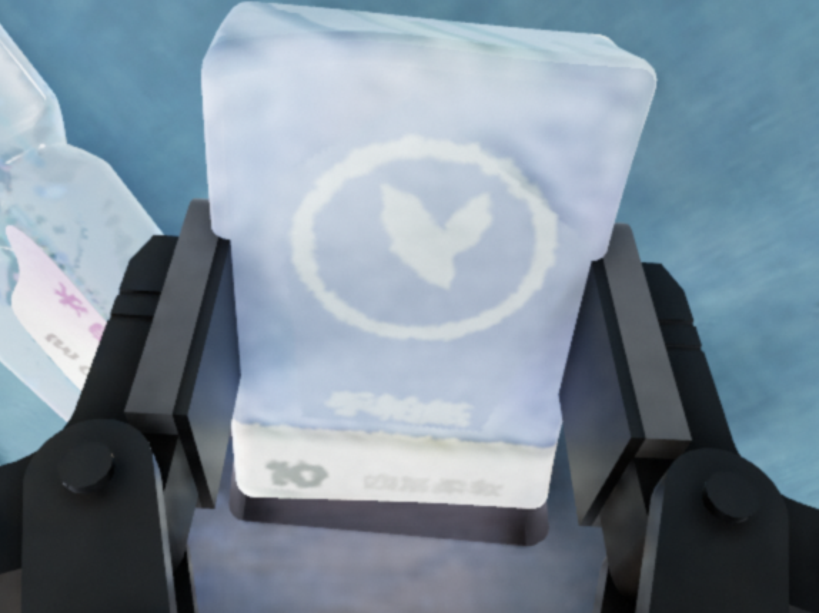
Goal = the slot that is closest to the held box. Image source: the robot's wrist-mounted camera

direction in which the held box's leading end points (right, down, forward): [-0.06, 0.82, 0.57]
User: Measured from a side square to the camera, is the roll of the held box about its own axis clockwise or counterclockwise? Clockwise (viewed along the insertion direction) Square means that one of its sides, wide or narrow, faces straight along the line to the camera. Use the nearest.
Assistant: counterclockwise
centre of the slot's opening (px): [387, 472]
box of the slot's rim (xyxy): [229, 408, 548, 545]
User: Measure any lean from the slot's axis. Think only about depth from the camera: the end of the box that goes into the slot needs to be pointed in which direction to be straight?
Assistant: Away from the camera
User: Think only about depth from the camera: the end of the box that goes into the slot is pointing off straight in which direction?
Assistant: Toward the camera
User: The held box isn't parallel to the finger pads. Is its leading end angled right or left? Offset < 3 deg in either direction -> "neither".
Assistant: neither
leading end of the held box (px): [388, 463]
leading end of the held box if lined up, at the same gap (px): [389, 449]
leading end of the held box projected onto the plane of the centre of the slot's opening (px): [386, 485]
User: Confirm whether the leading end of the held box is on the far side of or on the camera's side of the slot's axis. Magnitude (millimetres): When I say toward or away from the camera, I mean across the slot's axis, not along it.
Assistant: camera's side, 3.2 mm
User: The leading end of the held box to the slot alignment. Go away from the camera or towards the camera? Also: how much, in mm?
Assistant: away, 3.2 mm
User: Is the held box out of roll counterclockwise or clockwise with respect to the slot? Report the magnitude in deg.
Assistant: counterclockwise, 2 deg
